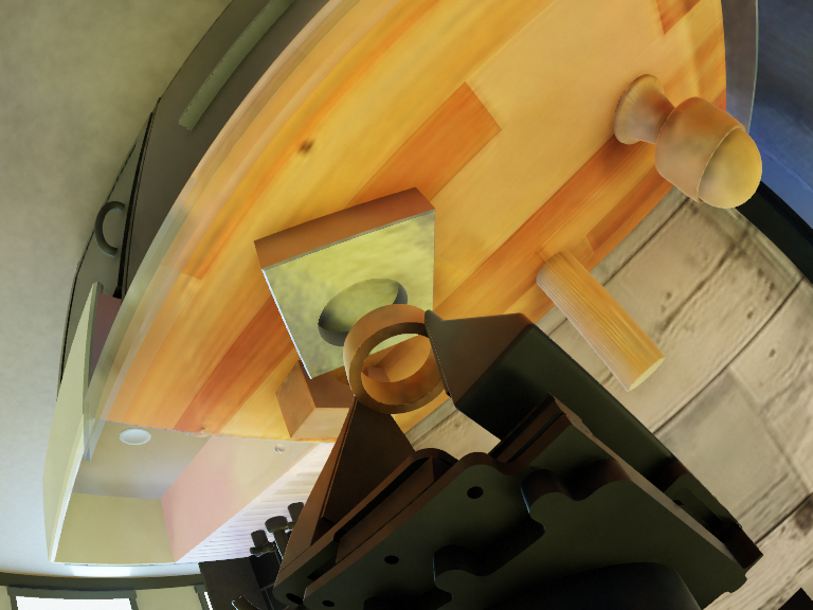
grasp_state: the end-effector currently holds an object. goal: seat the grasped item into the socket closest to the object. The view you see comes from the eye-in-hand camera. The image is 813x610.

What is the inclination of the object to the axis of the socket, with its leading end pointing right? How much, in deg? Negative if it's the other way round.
2
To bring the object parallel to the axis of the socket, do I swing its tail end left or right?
Right
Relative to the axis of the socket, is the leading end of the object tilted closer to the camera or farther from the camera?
Farther
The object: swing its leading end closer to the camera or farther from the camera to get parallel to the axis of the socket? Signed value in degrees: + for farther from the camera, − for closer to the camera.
-25
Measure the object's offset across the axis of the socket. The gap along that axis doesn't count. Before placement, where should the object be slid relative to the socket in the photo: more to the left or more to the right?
It should be slid more to the left.
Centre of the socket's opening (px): (364, 314)
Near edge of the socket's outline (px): (348, 286)
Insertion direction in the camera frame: [-0.43, -0.69, 0.58]
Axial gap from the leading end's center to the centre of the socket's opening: 22 mm
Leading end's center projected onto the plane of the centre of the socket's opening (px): (371, 310)
